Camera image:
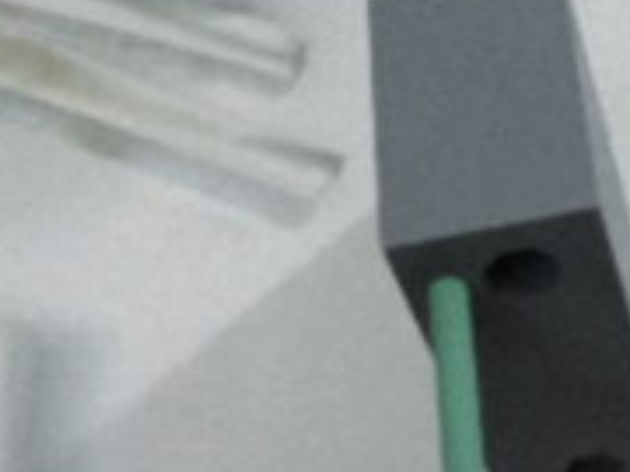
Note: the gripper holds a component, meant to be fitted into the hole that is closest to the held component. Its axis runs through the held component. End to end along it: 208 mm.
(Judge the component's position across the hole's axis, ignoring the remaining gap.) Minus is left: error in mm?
-8.9 mm
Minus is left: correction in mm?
8.9 mm
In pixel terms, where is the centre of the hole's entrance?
(522, 274)
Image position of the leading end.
(448, 289)
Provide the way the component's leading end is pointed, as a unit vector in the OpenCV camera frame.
[-0.06, -0.73, 0.68]
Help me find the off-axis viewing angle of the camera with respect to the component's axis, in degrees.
57°
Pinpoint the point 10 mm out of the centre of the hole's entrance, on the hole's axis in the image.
(531, 347)
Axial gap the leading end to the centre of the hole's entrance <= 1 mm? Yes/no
yes
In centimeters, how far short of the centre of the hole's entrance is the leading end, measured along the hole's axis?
0.06 cm
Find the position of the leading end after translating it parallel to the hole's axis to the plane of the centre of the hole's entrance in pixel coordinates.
(448, 284)
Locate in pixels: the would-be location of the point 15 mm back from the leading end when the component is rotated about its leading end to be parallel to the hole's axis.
(457, 401)
